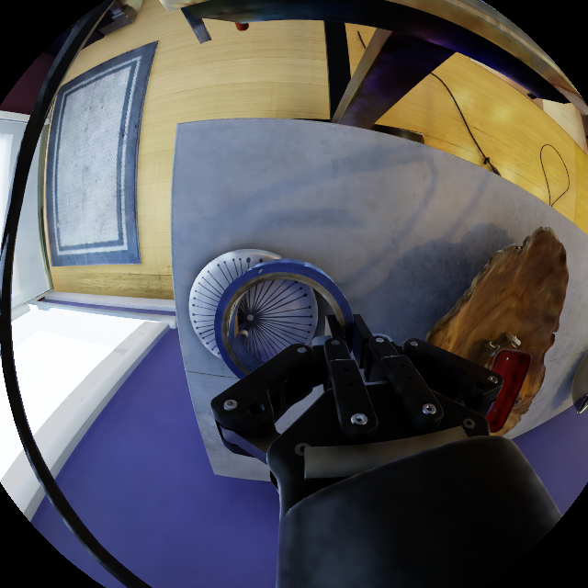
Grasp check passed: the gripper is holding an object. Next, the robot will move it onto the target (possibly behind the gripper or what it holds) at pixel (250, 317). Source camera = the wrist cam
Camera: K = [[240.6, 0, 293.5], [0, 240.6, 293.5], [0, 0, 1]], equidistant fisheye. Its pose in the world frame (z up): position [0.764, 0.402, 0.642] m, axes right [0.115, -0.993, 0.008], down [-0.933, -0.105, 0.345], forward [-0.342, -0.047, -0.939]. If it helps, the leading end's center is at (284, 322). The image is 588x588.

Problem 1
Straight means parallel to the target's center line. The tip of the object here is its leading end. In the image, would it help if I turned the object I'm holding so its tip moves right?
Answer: No

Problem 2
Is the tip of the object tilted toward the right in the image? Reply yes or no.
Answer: yes

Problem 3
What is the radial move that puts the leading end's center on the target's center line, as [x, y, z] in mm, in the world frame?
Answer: [-2.3, 26.6, 0.0]

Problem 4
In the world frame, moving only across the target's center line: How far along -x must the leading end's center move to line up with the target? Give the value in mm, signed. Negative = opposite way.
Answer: 2.3

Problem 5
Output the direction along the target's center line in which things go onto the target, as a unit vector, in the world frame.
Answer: [0.00, 0.00, -1.00]

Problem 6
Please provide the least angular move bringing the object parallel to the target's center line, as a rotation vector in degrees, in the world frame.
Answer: [1, -6, 0]

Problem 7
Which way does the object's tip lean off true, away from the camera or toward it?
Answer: Away

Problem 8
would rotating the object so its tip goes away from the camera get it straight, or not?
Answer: no
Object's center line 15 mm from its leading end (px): (283, 330)
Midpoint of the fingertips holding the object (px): (342, 326)
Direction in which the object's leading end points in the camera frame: [0.00, -0.24, 0.97]
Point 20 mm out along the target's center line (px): (246, 330)
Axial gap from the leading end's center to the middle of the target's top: 6.9 mm
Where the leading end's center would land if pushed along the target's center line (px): (284, 318)
